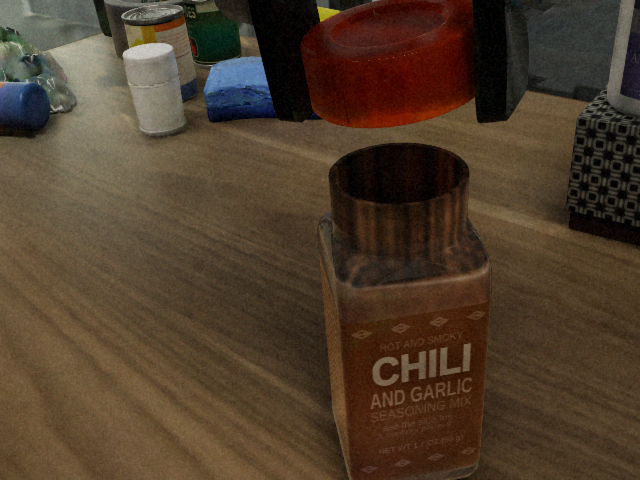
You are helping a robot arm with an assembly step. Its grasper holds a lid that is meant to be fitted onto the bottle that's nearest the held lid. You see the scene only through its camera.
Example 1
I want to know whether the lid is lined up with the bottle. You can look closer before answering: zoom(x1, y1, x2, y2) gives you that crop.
zoom(260, 0, 540, 280)
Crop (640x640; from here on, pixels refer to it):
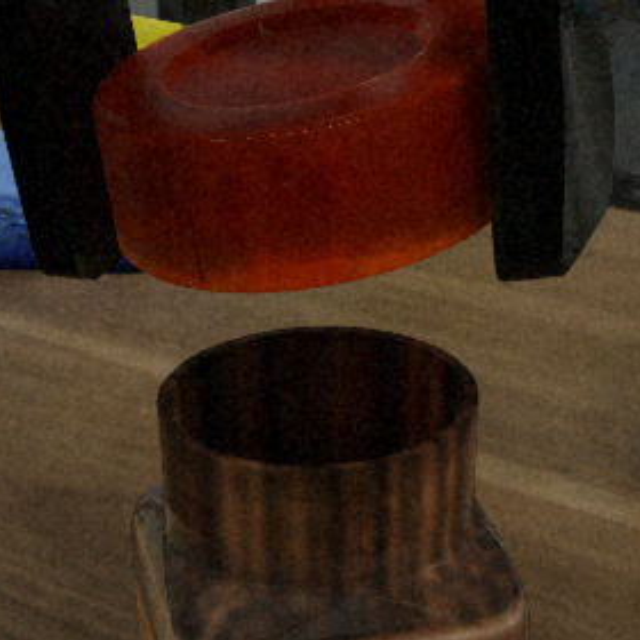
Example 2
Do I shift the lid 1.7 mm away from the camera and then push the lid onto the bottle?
Not yet. That move goes the wrong way. Swing the lid's rear end 7.3 deg right and 2.8 deg away from the camera, pivoting on its leading end. Move the lid 1.7 mm towards the camera. Then push it straight on.
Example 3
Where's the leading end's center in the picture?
(316, 198)
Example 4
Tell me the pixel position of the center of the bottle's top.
(315, 392)
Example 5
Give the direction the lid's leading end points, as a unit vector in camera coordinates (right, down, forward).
[0.21, 0.81, 0.55]
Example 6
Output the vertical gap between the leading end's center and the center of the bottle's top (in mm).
22.8
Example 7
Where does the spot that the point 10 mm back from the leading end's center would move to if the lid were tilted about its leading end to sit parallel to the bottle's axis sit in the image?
(315, 108)
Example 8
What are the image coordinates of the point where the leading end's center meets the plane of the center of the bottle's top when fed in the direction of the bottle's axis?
(320, 385)
